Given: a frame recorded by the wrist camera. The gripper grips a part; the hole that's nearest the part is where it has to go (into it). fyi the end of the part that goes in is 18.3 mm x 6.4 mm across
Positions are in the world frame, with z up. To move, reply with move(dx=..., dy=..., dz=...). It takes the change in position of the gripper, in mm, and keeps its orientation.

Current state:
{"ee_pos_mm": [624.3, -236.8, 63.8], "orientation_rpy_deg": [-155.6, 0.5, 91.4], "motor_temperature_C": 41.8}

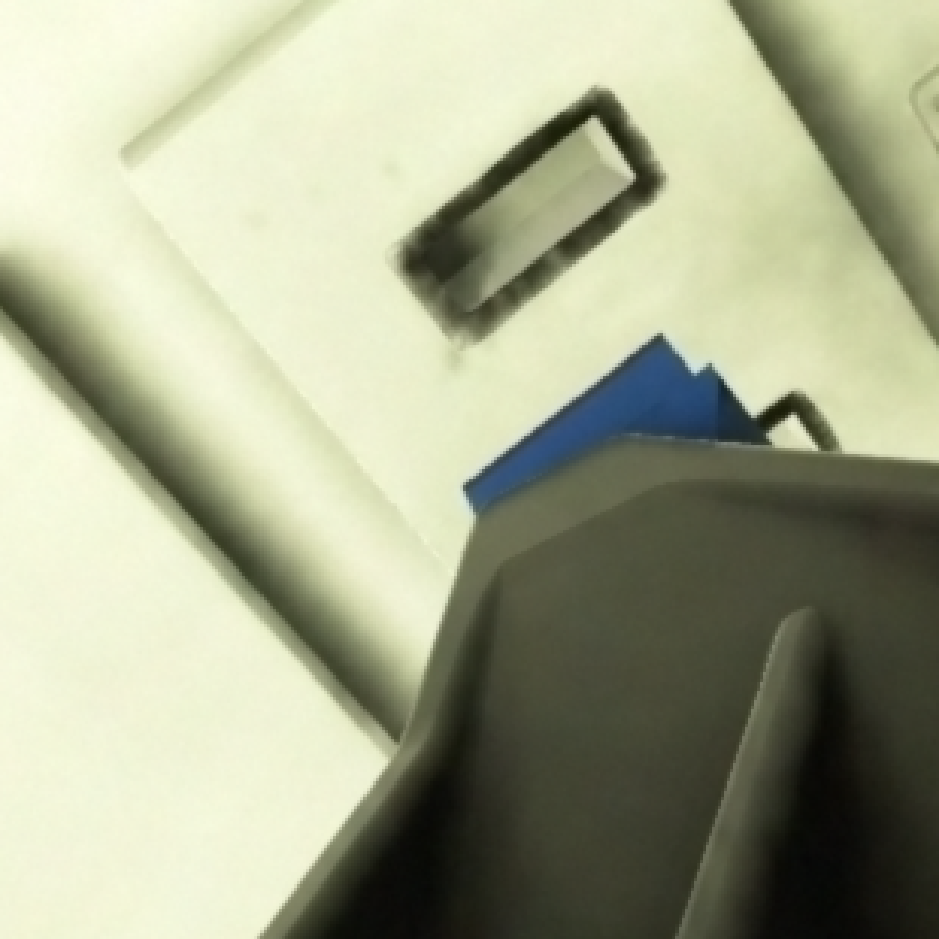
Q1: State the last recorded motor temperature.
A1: 41.8 C
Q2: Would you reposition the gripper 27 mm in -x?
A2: move(dx=-27.0, dy=0.0, dz=0.0)
